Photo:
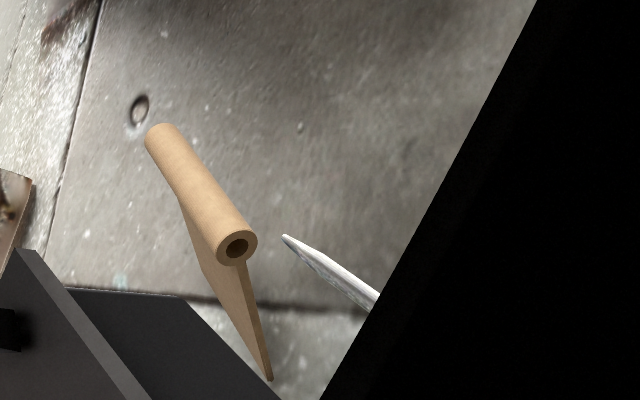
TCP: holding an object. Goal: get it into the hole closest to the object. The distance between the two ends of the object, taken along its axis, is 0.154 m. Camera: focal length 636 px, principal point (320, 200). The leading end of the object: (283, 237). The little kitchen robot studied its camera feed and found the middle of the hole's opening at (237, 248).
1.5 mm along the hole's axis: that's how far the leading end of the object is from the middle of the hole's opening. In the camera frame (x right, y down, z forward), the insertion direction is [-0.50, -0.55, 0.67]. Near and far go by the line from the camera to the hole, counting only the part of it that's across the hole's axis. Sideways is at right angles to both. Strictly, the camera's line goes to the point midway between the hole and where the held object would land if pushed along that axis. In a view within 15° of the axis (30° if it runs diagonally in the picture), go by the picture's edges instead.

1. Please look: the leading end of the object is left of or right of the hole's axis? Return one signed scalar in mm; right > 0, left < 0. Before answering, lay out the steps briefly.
Leading end at (283, 237), hole at (237, 248)
Gap along the axis ≈ 1.5 mm
Pushed straight in, it lands at (280, 233)
Its miss has a component of 43.9 px right
Scale that way ≈ 3.83 px/mm
Offset = 43.9 / 3.83 = 11.5 mm
So: 11.5
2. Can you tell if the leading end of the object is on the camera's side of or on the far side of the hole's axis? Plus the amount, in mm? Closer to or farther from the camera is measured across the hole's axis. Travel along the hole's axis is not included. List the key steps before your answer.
Leading end at (283, 237), hole at (237, 248)
Gap along the axis ≈ 1.5 mm
Pushed straight in, it lands at (280, 233)
Its miss has a component of 13.9 px away from the camera
Scale that way ≈ 2.57 px/mm
Offset = 13.9 / 2.57 = 5.4 mm
So: far side, 5.4 mm
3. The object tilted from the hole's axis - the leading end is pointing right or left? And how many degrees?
left, 13 degrees
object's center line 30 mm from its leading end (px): (365, 296)
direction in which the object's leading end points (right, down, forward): [-0.69, -0.44, 0.58]
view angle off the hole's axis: 47 degrees
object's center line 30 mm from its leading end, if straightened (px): (342, 312)
